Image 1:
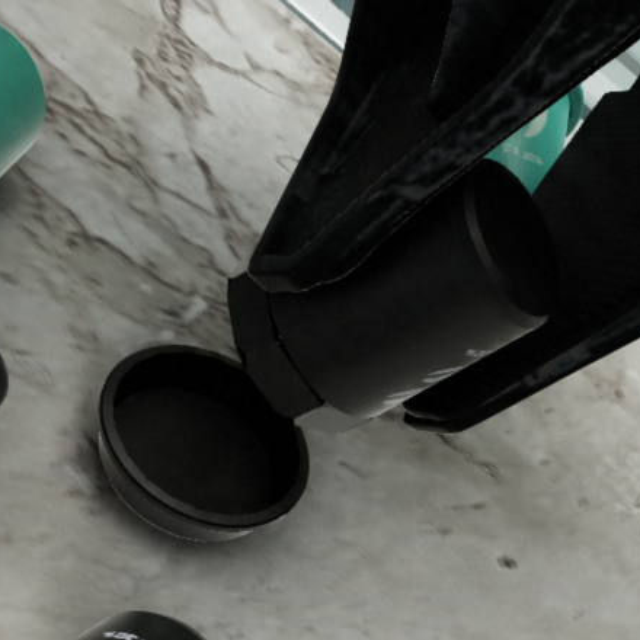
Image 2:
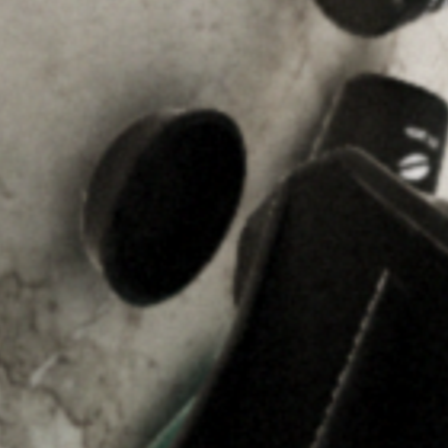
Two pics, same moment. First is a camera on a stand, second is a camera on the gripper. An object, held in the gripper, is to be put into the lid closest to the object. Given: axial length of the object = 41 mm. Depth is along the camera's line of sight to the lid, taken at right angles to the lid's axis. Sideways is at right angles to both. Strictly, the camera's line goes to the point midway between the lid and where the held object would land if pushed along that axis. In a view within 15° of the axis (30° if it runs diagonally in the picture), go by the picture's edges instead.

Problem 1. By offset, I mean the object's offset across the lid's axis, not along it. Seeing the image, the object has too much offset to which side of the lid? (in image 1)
The right
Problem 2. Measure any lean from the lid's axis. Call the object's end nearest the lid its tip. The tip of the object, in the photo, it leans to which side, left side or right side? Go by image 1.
left
